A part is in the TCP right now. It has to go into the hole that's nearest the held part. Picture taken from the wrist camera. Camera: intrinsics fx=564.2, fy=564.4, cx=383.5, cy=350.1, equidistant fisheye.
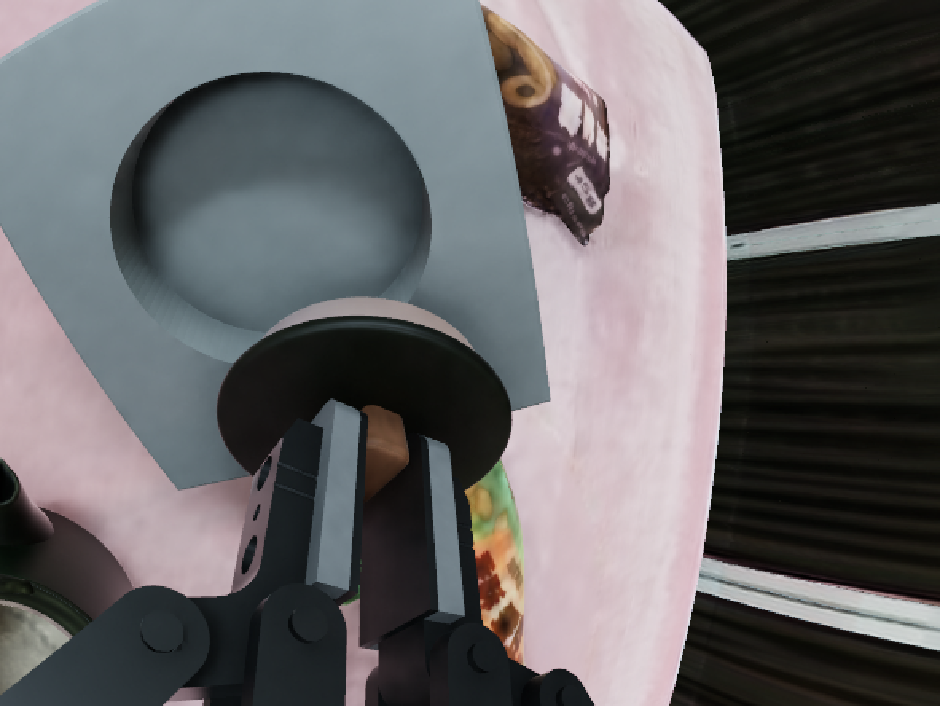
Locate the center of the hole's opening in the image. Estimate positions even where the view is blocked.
[266, 237]
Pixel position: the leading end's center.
[365, 389]
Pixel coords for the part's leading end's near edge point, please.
[378, 295]
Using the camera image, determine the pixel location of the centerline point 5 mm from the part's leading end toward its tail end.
[364, 406]
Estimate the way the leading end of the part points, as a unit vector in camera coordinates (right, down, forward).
[0.02, -0.68, 0.74]
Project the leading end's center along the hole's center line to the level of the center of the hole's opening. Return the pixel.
[364, 369]
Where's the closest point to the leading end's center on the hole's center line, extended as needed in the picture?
[261, 253]
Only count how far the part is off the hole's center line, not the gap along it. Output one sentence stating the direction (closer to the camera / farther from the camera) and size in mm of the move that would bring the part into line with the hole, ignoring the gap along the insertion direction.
Move it 31.4 mm closer to the camera.
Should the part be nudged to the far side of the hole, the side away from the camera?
No
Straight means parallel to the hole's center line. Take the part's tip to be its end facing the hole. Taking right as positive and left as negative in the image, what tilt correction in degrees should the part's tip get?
-4°
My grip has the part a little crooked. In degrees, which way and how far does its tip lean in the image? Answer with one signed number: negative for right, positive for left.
-4°
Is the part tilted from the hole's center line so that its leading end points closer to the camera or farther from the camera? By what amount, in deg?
Closer, 7 degrees
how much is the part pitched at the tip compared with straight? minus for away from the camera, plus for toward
+7°
